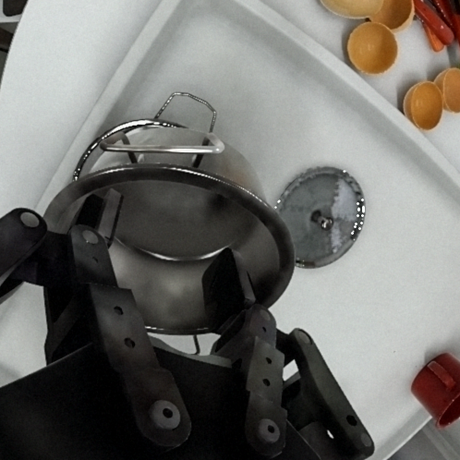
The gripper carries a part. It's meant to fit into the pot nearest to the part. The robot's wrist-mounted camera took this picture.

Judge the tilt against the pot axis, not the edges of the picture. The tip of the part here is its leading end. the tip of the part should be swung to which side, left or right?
left

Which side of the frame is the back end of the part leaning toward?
Left

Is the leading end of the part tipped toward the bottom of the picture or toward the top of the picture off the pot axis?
Up

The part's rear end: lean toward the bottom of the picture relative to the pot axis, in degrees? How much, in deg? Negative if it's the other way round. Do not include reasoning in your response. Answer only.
24

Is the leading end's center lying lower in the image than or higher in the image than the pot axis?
Higher

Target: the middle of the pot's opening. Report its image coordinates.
(149, 200)

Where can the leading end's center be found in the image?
(175, 202)

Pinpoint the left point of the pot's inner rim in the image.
(74, 199)

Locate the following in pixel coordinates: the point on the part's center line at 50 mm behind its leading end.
(161, 284)

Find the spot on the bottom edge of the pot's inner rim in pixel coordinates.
(150, 269)

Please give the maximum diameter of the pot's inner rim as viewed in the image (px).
150 px

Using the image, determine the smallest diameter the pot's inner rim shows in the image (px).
143 px

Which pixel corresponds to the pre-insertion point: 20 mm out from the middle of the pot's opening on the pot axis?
(148, 210)

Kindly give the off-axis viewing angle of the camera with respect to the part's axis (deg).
40°

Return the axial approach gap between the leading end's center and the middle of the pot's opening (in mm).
34 mm

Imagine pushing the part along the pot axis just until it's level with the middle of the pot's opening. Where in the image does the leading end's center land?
(172, 187)

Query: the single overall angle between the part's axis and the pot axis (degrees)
25°
